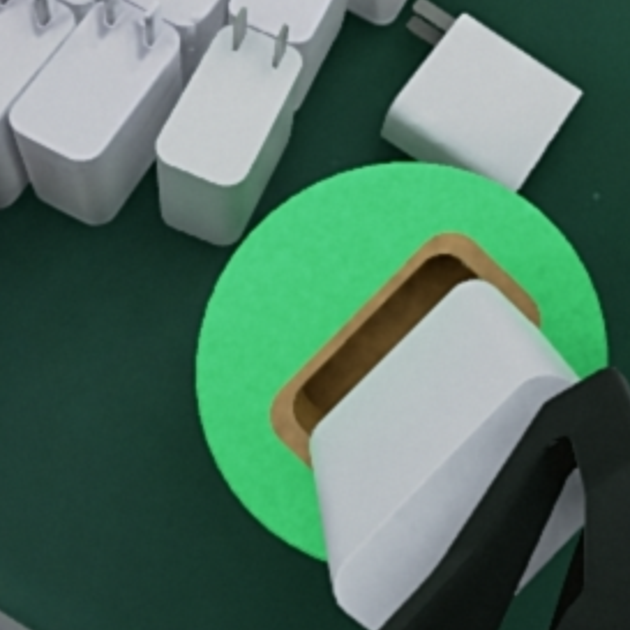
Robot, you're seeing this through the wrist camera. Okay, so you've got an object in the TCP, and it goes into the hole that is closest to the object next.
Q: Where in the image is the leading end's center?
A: (431, 396)

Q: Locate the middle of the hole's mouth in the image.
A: (408, 367)

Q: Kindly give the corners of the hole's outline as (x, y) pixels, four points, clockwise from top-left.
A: (443, 241), (531, 328), (372, 495), (279, 407)

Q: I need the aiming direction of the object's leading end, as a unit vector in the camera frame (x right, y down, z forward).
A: [-0.27, -0.18, 0.94]

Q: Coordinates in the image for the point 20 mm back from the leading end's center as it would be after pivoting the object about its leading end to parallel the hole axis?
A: (437, 416)

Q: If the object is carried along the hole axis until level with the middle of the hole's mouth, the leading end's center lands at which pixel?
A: (422, 370)

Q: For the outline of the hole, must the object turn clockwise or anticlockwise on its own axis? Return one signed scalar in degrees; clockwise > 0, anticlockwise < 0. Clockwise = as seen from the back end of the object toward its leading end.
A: 0.3

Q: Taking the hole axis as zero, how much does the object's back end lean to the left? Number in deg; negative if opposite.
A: -7.0

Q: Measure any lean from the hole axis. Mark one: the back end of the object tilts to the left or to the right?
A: right

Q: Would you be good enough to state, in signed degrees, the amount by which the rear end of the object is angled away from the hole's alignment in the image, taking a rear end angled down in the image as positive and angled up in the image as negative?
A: +12.3°

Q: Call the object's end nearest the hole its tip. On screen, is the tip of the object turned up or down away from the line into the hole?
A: up

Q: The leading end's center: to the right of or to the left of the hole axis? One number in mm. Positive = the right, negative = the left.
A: 3

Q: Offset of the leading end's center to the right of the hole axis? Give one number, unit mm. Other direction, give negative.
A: 3
